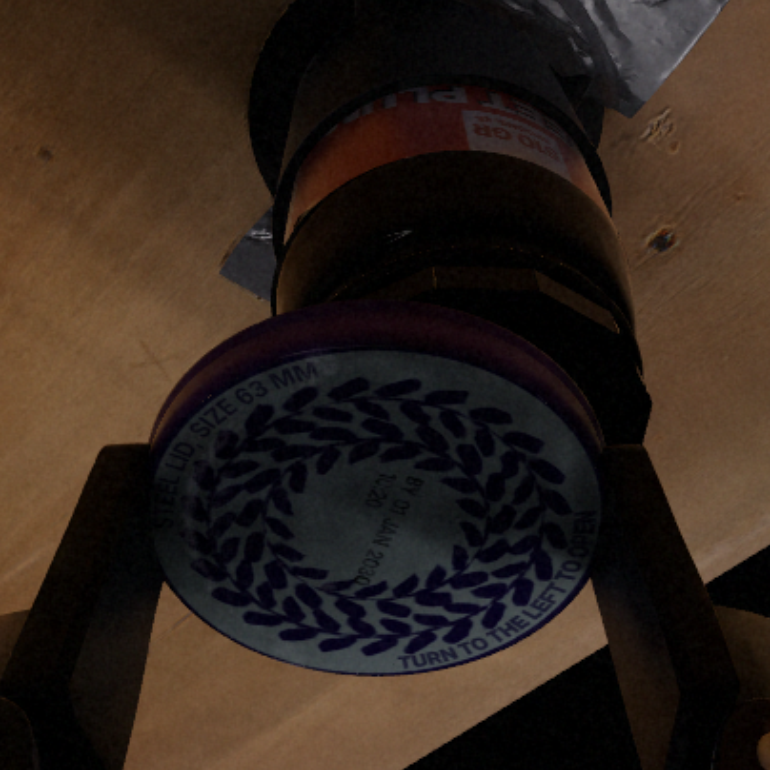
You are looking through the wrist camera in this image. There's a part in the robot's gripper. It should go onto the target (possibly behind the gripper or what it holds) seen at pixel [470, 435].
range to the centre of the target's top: 14.6 cm
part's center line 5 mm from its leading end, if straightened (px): [377, 513]
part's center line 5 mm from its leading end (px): [376, 513]
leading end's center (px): [377, 486]
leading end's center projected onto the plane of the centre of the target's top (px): [377, 420]
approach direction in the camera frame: [-0.02, -0.48, 0.88]
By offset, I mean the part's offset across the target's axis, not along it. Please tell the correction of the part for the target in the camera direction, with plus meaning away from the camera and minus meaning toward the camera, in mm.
+4.6 mm
